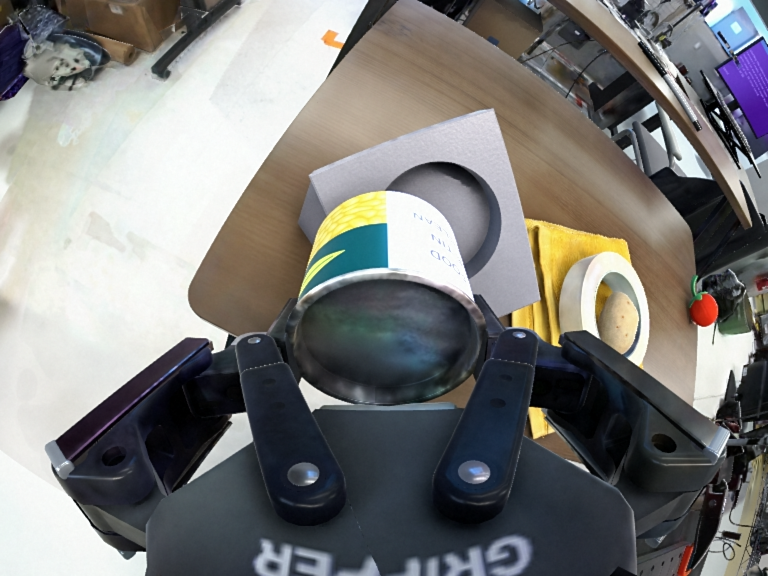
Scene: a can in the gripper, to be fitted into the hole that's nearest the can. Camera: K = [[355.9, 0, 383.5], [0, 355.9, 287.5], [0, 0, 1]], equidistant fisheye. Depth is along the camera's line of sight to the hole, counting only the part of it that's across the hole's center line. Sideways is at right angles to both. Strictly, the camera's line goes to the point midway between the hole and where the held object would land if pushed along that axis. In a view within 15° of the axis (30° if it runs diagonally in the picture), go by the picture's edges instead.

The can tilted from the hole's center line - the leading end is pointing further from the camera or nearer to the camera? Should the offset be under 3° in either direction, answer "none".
Nearer
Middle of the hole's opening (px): (439, 228)
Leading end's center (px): (385, 256)
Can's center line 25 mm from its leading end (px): (385, 292)
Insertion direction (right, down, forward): [-0.08, -0.41, 0.91]
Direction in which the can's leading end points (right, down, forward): [0.00, -0.63, 0.78]
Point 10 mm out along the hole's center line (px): (444, 234)
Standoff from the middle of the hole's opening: 12.7 mm
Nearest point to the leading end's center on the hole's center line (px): (445, 235)
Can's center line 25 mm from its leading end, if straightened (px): (390, 278)
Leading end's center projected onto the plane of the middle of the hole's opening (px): (382, 247)
